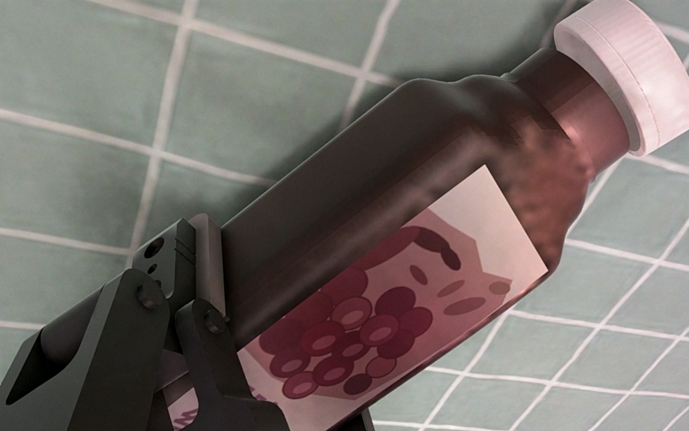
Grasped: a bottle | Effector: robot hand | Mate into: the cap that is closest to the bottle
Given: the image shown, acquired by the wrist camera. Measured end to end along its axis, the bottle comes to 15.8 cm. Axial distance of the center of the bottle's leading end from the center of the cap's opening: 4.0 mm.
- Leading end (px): (581, 102)
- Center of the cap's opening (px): (597, 91)
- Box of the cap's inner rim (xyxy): [557, 30, 640, 151]
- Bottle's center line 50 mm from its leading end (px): (431, 216)
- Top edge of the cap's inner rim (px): (558, 32)
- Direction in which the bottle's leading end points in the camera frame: [0.79, -0.61, -0.08]
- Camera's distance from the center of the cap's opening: 17.0 cm
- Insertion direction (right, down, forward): [0.83, -0.52, -0.22]
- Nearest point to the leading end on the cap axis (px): (583, 100)
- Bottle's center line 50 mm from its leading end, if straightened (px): (421, 200)
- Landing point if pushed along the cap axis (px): (594, 94)
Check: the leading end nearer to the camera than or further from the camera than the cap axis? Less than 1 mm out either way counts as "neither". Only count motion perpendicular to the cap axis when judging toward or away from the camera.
Further
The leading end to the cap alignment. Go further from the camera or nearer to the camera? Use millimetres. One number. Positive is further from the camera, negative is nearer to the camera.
-3.6
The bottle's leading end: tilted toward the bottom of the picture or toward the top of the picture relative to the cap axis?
Up
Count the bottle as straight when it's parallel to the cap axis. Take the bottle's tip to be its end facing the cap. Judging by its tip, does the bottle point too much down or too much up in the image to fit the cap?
up
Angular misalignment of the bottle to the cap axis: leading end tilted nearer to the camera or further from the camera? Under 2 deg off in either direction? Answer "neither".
Further
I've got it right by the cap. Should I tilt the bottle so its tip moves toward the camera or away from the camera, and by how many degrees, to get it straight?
Tip toward the camera, 8°
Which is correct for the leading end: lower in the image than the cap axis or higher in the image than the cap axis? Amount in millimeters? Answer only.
Lower, 0.2 mm
